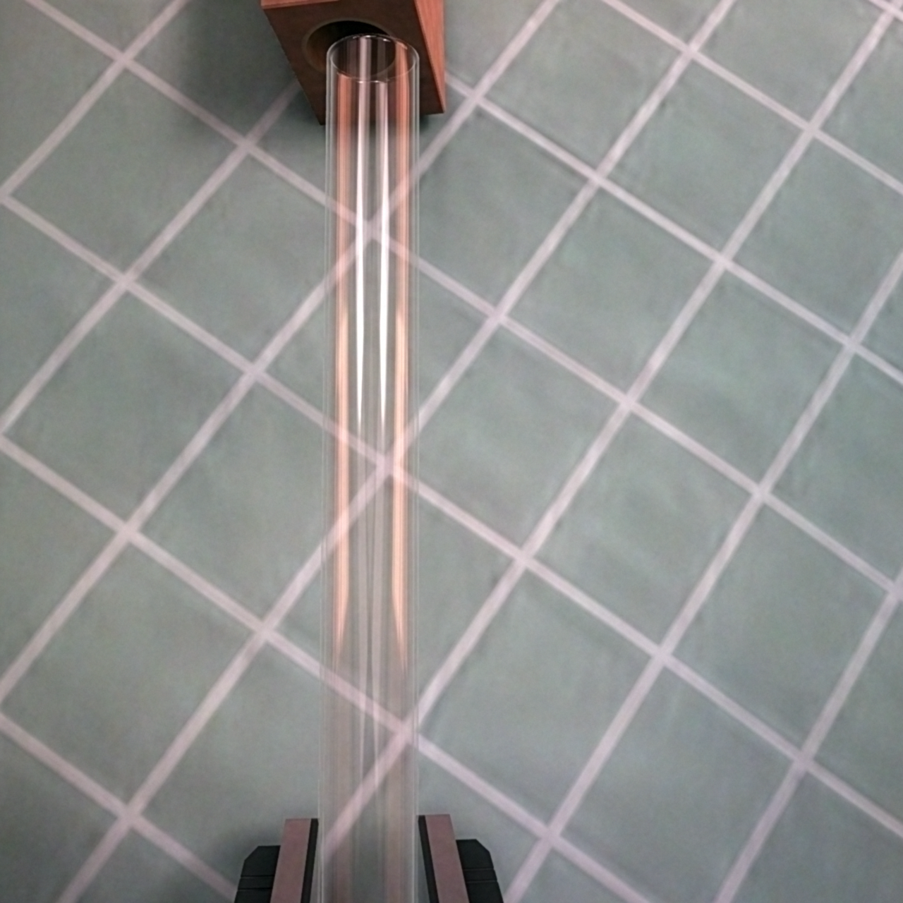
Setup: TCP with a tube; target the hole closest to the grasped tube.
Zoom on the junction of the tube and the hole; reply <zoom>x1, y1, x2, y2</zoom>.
<zoom>110, 0, 650, 540</zoom>
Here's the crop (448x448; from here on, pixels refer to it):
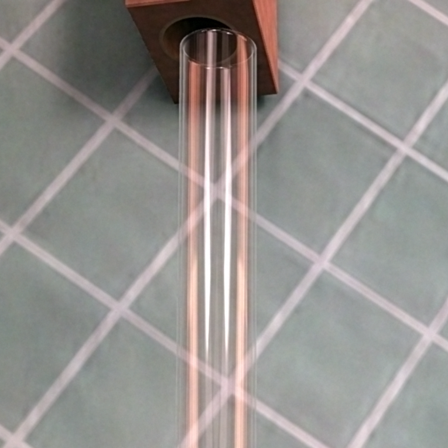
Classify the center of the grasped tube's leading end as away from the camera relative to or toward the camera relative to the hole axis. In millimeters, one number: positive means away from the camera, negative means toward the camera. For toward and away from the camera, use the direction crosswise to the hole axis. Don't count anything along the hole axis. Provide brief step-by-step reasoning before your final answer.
Leading end at (218, 47), hole at (200, 41)
Gap along the axis ≈ 10.5 mm
Pushed straight in, it lands at (218, 12)
Its miss has a component of 29.9 px toward the camera
Scale that way ≈ 2.41 px/mm
Offset = 29.9 / 2.41 = 12.4 mm
Answer: -12.4
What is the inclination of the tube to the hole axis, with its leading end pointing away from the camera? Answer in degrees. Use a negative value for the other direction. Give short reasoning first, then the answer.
Leading end at (218, 47)
50 mm back along its center line: (217, 234)
If it were straight, that would be at (218, 226)
The difference has a component of 9.6 px away from the camera
At about 1.61 px/mm, that's 9.6 / 1.61 = 6.0 mm
Its rear end leans asin(6.0 / 50) = 7° that way, so its leading end points toward the camera
Answer: -7
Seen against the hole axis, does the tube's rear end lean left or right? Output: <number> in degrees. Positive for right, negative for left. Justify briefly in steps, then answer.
Leading end at (218, 47)
50 mm back along its center line: (217, 234)
If it were straight, that would be at (218, 226)
The difference has a component of 1.2 px left
At about 4.01 px/mm, that's 1.2 / 4.01 = 0.3 mm
Its rear end leans asin(0.3 / 50) = 0° that way
Answer: 0
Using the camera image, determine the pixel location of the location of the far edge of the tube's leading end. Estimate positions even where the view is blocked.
(217, 66)
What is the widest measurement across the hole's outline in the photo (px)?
75 px
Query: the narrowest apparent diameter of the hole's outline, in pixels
47 px
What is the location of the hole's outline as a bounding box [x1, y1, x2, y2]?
[163, 17, 237, 64]
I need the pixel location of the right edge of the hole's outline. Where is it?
(237, 43)
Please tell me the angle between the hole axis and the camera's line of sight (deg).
54°
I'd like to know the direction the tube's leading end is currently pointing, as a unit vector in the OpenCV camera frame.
[0.00, -0.99, 0.11]
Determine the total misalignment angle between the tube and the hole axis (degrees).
7°
